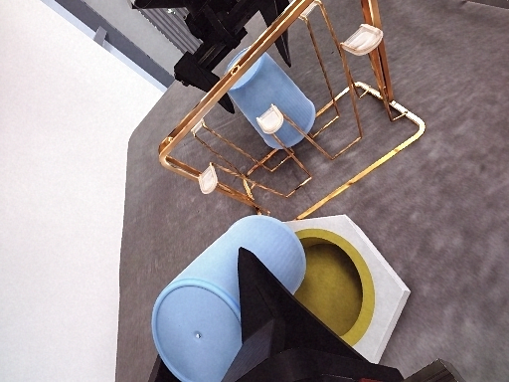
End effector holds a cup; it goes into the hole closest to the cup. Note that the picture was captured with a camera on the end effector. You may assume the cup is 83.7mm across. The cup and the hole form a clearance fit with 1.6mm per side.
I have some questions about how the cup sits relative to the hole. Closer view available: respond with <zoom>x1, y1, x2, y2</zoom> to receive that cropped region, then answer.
<zoom>100, 80, 390, 370</zoom>
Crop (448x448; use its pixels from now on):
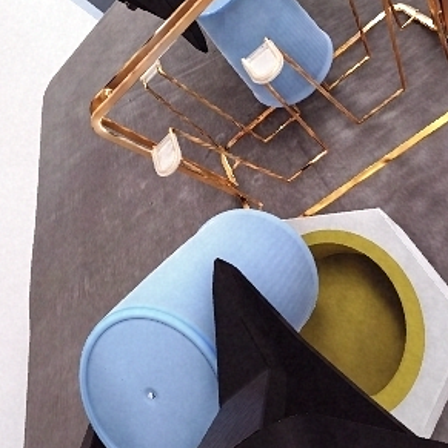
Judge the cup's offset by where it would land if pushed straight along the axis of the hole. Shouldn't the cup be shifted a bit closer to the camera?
Yes
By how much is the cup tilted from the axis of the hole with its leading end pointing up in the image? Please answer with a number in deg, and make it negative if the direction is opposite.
24.0
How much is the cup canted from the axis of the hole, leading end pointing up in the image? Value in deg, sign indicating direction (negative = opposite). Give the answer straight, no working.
24.0
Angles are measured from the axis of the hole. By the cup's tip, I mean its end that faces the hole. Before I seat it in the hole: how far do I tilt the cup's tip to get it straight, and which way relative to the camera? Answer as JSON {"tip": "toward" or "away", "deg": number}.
{"tip": "toward", "deg": 21.1}
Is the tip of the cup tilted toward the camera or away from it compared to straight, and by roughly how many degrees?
Away from the camera, 21.1°
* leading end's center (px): (248, 276)
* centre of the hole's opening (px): (325, 316)
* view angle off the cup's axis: 26.2 deg
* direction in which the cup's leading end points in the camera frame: [0.31, -0.06, 0.95]
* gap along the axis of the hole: 29.4 mm
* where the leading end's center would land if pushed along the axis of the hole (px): (273, 281)
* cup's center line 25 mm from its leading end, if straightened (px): (222, 270)
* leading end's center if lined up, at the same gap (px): (302, 314)
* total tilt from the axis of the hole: 31.5 deg
